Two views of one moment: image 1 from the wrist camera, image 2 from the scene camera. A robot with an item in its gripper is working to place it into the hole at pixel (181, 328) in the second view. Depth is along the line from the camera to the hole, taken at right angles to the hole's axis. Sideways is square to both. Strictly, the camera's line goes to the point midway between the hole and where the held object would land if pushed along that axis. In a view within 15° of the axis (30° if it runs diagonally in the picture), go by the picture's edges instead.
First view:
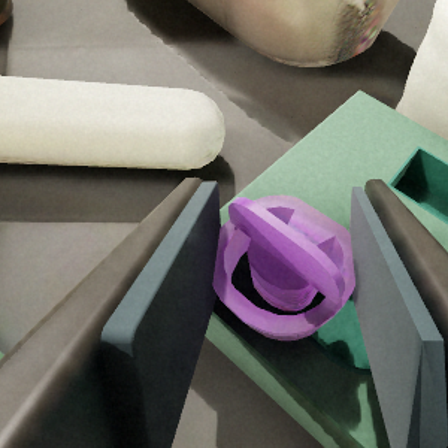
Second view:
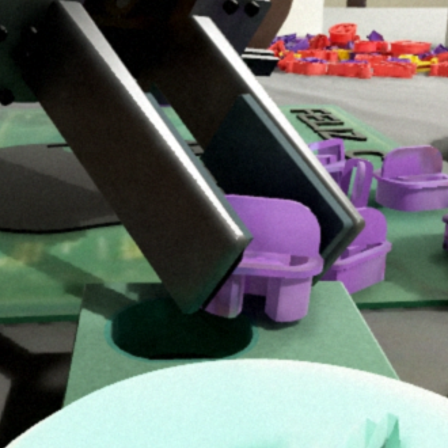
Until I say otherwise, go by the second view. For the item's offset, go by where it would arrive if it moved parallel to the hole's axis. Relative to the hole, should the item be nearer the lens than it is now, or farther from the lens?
Nearer
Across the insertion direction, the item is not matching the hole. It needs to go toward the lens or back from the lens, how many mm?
Toward the lens, 10 mm.
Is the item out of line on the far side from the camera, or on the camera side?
On the far side from the camera, 10 mm.
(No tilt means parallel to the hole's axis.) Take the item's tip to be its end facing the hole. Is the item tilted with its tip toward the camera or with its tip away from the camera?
It's tilted 5° with its tip toward the camera.
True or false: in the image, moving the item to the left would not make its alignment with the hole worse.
True
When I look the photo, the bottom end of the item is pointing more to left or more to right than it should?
left
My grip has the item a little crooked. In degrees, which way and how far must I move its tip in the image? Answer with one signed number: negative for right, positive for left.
-5°
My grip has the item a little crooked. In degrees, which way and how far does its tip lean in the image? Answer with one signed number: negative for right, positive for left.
5°
